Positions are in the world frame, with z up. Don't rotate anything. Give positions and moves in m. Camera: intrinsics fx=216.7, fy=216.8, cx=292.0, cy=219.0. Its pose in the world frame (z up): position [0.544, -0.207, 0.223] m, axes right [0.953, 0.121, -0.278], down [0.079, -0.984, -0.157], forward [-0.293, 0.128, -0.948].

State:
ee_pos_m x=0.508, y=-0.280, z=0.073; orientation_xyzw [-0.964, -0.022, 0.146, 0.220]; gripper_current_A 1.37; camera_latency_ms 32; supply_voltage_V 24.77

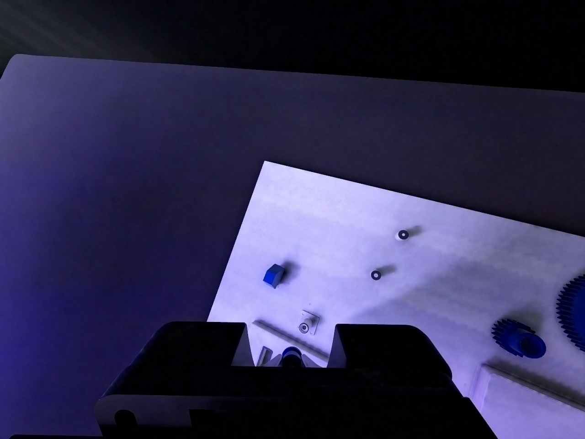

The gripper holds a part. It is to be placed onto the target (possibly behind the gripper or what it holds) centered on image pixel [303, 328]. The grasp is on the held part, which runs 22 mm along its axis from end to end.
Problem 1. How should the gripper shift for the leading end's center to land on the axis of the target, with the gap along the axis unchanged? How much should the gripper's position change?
x=-0.001, y=0.008, z=0.000
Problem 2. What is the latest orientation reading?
[-0.964, -0.022, 0.146, 0.220]
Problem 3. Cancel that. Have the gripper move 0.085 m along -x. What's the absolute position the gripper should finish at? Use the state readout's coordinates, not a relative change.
x=0.423, y=-0.280, z=0.073
